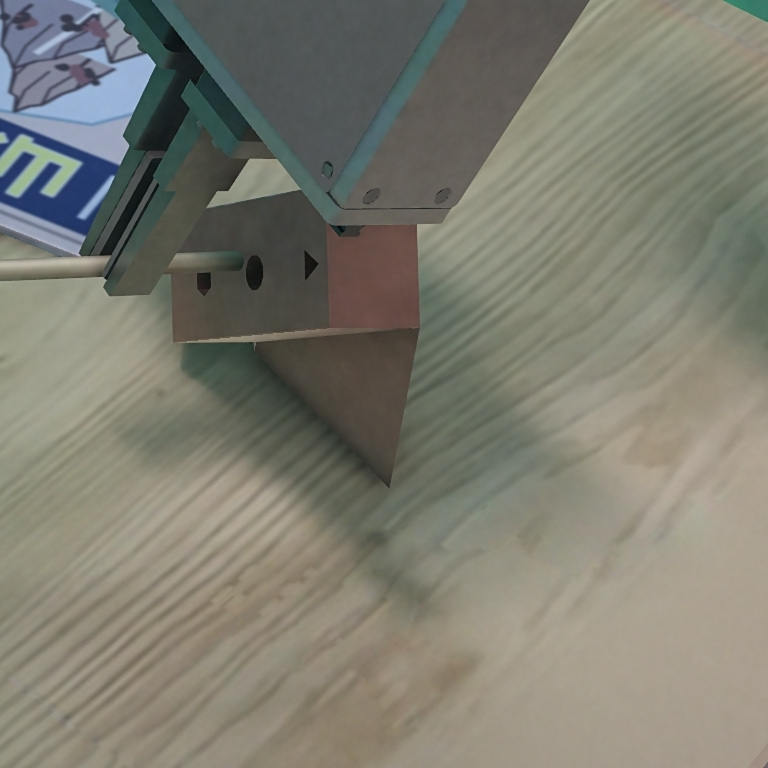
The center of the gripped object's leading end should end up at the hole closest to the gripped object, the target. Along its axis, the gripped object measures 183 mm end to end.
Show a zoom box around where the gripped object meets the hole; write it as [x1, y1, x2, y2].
[170, 190, 320, 340]
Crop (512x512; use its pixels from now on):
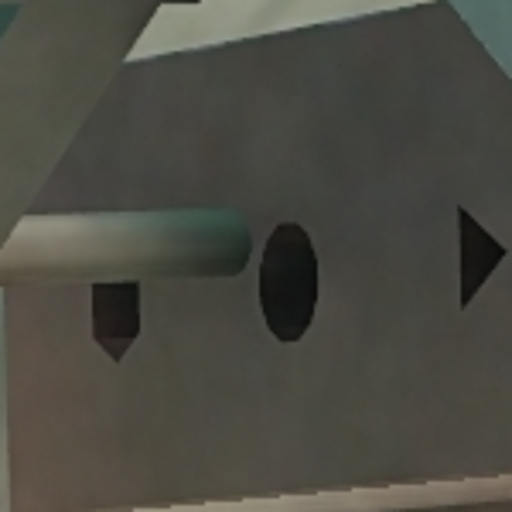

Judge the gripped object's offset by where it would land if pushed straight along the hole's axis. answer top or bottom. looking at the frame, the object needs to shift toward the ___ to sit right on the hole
bottom

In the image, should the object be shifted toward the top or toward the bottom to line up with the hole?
Toward the bottom

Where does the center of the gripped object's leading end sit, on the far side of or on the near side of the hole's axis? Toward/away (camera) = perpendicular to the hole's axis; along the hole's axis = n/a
far side

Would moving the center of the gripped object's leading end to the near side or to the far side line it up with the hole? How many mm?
near side, 3.5 mm

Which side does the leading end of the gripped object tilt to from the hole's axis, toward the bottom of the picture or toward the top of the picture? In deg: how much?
up, 2 deg

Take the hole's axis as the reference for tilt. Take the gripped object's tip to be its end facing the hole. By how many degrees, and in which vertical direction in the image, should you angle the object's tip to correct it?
2° down

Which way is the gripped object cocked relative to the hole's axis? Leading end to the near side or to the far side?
far side

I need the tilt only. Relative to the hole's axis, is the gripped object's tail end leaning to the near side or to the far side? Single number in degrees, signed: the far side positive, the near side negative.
-13
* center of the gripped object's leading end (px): [234, 242]
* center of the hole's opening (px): [288, 282]
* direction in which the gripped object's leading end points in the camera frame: [0.70, -0.07, 0.71]
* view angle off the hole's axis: 61 deg
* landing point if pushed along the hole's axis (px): [270, 242]
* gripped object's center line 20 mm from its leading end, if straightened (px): [38, 239]
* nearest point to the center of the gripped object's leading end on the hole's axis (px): [252, 281]
